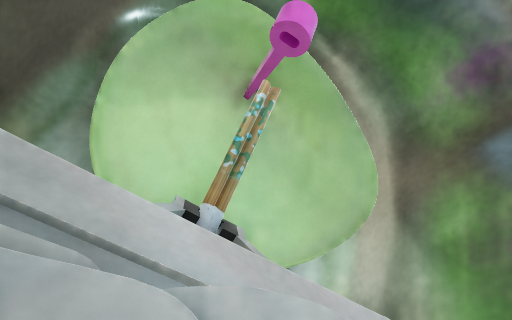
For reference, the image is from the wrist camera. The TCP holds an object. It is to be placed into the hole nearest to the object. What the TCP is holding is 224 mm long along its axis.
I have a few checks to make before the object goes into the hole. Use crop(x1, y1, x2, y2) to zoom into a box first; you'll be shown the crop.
crop(190, 0, 350, 160)
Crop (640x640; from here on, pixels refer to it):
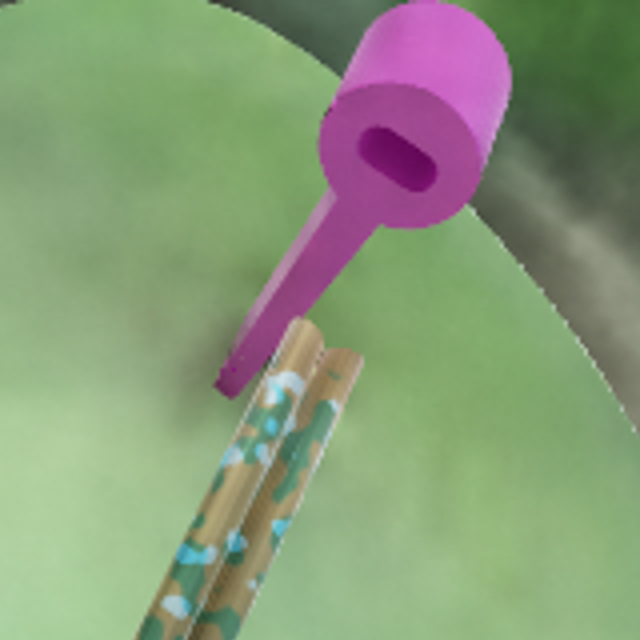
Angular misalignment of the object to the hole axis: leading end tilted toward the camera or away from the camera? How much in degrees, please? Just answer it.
9 degrees toward
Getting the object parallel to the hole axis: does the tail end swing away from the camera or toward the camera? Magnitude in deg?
9 degrees toward
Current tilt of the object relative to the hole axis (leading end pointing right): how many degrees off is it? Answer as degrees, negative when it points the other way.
2
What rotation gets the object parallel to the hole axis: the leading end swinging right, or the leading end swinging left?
left
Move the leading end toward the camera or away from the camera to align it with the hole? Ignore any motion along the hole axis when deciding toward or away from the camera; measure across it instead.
toward
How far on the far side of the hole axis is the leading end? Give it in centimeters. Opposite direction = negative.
1.32
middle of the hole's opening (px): (397, 159)
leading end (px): (328, 340)
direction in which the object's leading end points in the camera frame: [0.38, -0.84, 0.38]
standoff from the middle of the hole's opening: 3.15 cm
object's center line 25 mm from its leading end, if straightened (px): (282, 449)
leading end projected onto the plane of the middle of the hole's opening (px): (378, 221)
